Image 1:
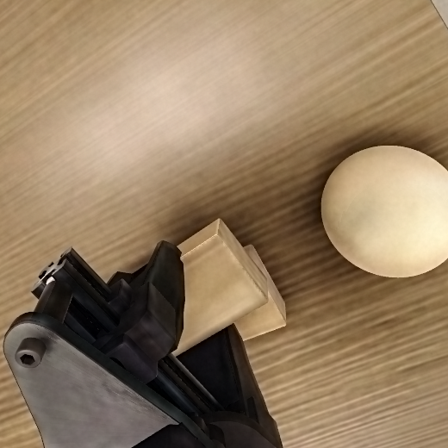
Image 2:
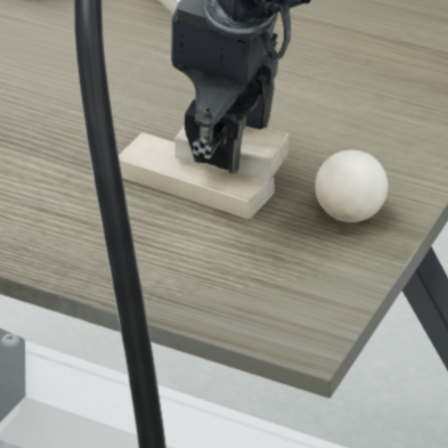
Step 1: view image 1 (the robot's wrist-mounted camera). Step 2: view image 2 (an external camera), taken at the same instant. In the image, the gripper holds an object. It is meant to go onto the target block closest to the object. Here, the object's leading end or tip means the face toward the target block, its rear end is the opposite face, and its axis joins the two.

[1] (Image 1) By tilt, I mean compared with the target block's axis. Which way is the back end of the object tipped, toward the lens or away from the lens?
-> Toward the lens

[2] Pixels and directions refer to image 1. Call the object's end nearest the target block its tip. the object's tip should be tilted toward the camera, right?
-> yes

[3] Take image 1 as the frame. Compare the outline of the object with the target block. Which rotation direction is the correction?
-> Clockwise

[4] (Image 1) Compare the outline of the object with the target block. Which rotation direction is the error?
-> Counterclockwise

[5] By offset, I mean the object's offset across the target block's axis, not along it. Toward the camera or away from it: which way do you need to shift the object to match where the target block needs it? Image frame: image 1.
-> Away
